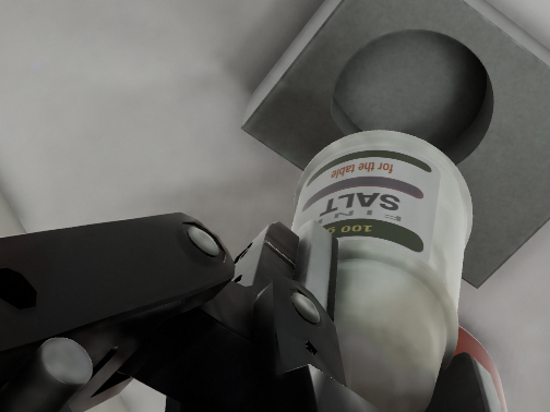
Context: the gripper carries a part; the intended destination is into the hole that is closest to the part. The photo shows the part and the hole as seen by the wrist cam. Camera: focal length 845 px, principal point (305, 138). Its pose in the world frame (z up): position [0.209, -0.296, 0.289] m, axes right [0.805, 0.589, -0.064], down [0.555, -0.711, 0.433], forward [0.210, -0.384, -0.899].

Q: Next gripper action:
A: Swing the part's tail end 5.3 degrees to the right and 2.0 degrees further from the camera, pivoting on its leading end. Move the part 9.8 mm to the right and 13.0 mm nearer to the camera. Then slide it straight in.
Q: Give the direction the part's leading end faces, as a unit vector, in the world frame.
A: [0.09, 0.04, -1.00]
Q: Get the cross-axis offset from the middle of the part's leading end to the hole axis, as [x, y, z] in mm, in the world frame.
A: [-1.7, 16.2, 0.0]
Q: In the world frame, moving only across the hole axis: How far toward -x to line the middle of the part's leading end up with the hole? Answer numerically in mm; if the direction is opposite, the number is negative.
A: +1.7
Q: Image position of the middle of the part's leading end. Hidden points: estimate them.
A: (382, 209)
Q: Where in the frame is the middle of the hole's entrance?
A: (411, 106)
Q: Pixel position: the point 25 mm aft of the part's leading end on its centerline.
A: (373, 262)
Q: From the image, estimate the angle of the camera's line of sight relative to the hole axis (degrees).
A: 23.7 degrees
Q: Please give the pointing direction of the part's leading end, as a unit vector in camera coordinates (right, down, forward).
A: [0.16, -0.41, 0.90]
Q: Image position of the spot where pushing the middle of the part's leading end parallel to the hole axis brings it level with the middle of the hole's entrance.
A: (380, 150)
